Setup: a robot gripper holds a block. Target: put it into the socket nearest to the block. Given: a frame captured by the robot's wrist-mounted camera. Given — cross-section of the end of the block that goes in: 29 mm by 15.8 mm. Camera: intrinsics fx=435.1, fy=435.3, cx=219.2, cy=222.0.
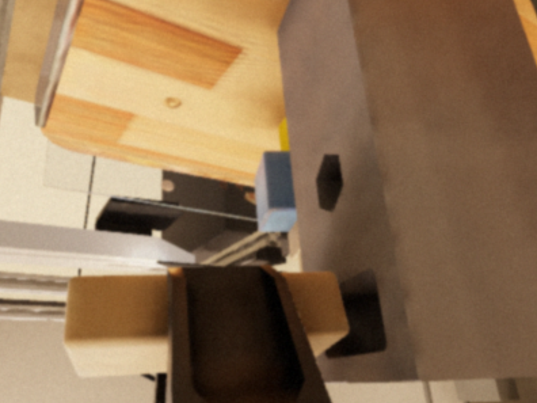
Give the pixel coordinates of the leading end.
(322, 320)

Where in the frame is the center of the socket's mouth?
(347, 317)

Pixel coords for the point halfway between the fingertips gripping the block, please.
(202, 304)

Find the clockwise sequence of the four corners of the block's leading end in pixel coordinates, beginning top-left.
(337, 269), (353, 333), (308, 365), (298, 311)

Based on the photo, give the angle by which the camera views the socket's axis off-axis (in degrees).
63

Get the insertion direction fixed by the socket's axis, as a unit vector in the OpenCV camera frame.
[0.98, 0.03, 0.18]

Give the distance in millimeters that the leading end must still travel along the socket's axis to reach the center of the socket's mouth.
2.8 mm

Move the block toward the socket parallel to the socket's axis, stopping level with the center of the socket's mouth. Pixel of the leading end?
(332, 320)

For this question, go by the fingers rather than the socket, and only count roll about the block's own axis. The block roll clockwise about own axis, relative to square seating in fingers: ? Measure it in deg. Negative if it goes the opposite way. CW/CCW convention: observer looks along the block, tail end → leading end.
1

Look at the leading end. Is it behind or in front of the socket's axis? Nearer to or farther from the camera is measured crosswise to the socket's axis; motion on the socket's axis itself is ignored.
behind

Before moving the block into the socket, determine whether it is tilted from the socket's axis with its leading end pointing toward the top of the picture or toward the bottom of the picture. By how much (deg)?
1° up

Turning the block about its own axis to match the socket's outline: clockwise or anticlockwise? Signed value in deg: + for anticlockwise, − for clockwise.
-11

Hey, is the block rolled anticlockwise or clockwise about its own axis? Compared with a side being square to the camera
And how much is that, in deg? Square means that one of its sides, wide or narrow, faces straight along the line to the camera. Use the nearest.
18° anticlockwise
